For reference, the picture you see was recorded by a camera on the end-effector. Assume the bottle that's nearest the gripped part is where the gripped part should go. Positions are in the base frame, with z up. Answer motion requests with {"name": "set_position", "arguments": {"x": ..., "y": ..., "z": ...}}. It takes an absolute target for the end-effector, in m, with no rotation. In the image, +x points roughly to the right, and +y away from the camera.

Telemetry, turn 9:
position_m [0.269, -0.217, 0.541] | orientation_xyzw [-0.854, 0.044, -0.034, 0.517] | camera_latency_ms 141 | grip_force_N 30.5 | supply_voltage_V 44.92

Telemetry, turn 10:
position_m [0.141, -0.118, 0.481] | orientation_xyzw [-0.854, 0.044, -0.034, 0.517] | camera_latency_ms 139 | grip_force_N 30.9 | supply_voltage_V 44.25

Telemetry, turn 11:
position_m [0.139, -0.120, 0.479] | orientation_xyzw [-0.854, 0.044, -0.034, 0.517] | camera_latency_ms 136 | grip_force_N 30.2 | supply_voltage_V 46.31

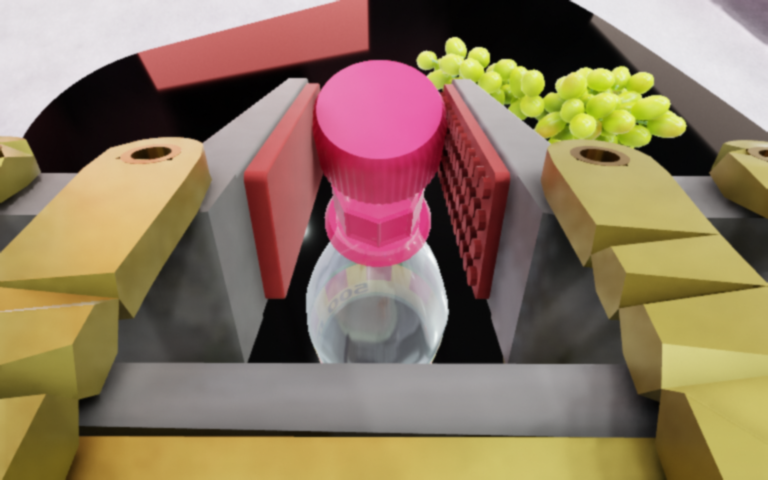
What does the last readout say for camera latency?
136 ms
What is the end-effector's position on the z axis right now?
0.479
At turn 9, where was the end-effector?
[0.269, -0.217, 0.541]
